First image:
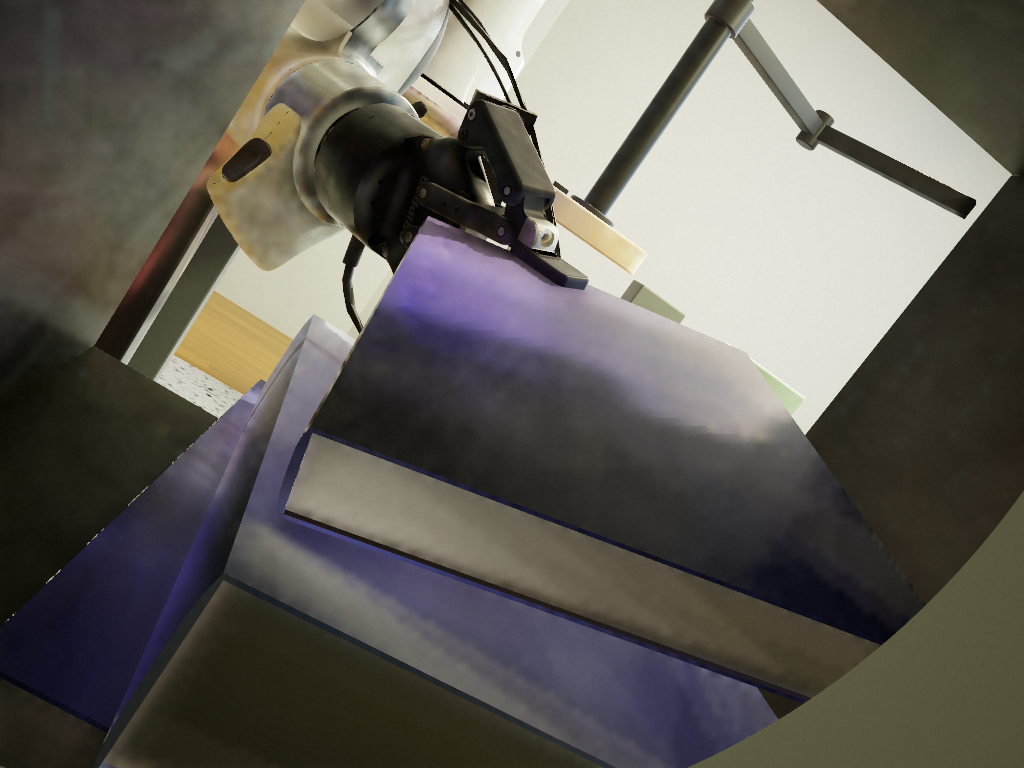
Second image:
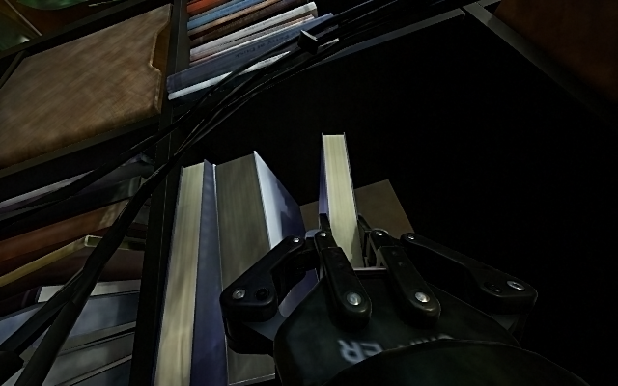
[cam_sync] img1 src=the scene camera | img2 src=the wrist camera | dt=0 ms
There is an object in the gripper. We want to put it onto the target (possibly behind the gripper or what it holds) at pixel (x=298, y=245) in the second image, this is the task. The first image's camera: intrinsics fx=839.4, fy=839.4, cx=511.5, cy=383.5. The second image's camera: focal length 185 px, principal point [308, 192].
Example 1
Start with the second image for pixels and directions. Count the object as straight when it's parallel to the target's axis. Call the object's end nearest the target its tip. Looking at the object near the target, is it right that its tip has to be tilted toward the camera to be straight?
No
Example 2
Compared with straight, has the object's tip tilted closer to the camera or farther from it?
Closer to the camera.
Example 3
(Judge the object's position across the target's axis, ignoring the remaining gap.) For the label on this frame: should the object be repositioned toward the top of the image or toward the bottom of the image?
Bottom
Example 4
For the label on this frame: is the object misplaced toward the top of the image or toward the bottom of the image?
Top
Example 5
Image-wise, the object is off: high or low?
High
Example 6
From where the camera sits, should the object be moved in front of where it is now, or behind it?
behind
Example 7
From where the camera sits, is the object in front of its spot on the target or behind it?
in front
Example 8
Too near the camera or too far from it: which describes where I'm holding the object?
Too near the camera.
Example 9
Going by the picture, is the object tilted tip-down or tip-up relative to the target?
tip-up
